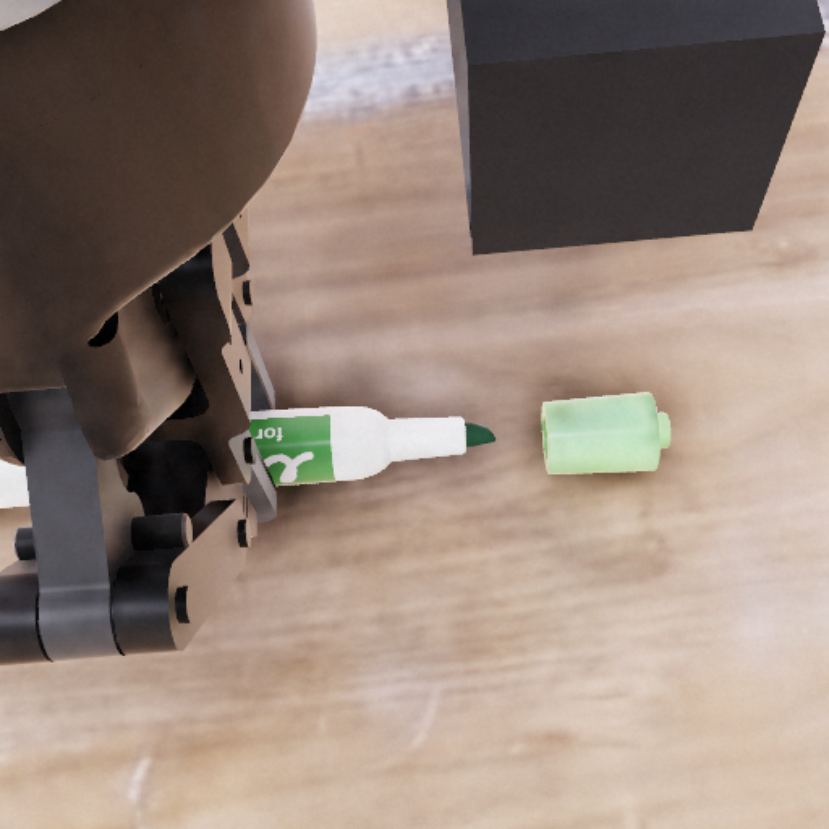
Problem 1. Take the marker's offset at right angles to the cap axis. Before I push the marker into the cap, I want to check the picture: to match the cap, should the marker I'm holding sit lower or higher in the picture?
lower
